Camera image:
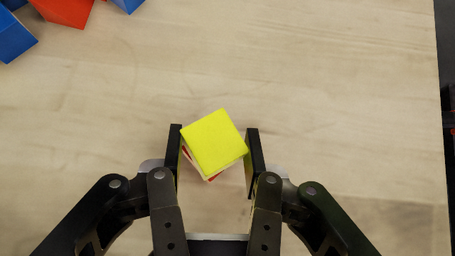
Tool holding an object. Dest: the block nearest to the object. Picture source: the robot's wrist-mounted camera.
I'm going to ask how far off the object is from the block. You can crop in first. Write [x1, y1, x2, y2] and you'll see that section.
[160, 80, 280, 200]
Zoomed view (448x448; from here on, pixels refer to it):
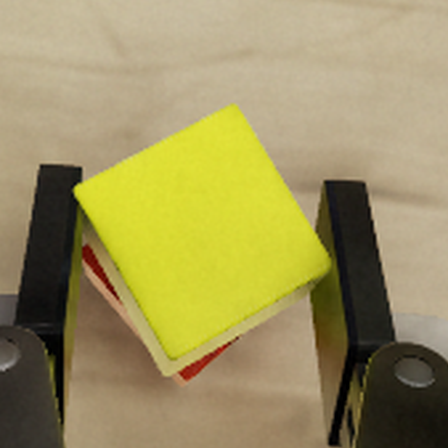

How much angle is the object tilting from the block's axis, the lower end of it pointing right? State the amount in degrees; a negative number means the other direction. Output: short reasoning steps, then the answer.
Lower end at [193, 262]
20 mm back along its center line: [200, 239]
If it were straight, that would be at [199, 244]
The difference has a component of 0.7 px right
At about 6.35 px/mm, that's 0.7 / 6.35 = 0.1 mm
Its rear end leans asin(0.1 / 20) = 0° that way
Final answer: 0

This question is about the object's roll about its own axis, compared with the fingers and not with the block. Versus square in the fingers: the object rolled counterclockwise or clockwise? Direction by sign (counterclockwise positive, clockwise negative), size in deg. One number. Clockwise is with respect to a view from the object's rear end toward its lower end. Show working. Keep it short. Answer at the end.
Across its lower end, its midline runs from [151, 189] to [237, 337]
Square in the fingers, that would run from [197, 179] to [190, 348]
So it's rolled about 32° counterclockwise
Final answer: 32

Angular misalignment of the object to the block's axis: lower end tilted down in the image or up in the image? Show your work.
Lower end at [193, 262]
20 mm back along its center line: [200, 239]
If it were straight, that would be at [199, 244]
The difference has a component of 5.2 px up in the image
At about 6.28 px/mm, that's 5.2 / 6.28 = 0.8 mm
Its rear end leans asin(0.8 / 20) = 2° that way, so its lower end points down in the image
Final answer: Down

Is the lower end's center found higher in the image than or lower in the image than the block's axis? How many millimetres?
Lower, 0.2 mm

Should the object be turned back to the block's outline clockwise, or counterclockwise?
counterclockwise

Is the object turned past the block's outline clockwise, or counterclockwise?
clockwise
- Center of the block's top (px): [195, 262]
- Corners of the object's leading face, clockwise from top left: [79, 228], [221, 152], [307, 296], [165, 379]
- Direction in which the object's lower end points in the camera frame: [-0.10, 0.26, 0.96]
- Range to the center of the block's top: 19.6 cm
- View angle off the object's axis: 11 degrees
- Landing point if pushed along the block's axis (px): [193, 263]
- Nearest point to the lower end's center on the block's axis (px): [196, 261]
